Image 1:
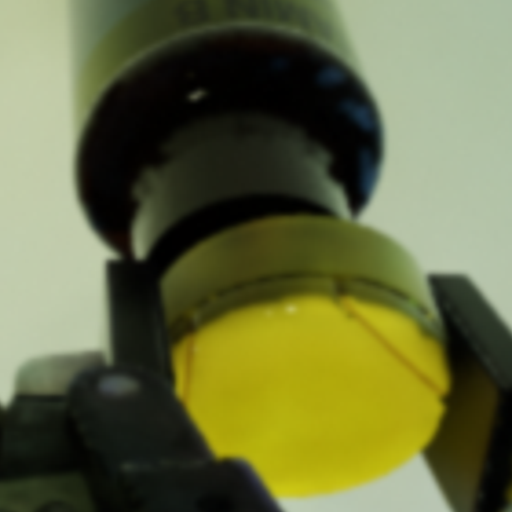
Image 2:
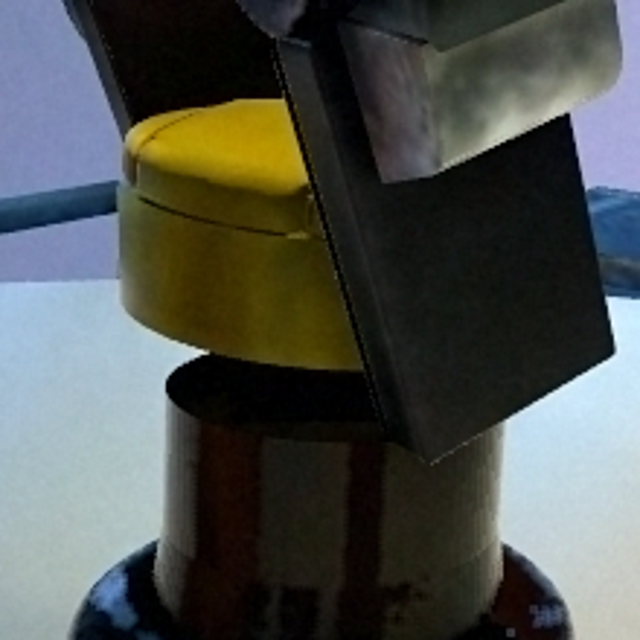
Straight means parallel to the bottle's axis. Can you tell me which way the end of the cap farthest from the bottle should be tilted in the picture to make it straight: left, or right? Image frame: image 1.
Right
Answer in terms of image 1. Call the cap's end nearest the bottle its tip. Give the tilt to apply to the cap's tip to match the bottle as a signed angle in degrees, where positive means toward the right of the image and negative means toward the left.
-3°
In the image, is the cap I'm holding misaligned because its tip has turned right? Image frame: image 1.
Yes
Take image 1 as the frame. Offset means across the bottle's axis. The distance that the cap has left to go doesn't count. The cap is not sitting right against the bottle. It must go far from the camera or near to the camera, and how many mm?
Near to the camera, by 2.6 mm.
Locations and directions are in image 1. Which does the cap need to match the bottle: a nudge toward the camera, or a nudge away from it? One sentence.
It needs a nudge toward the camera.
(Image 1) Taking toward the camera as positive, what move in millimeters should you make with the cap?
2.6 mm
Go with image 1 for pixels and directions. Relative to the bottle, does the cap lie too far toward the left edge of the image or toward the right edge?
It lies too far toward the right edge.
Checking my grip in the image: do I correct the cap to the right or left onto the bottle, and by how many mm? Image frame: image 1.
Left, 4.0 mm
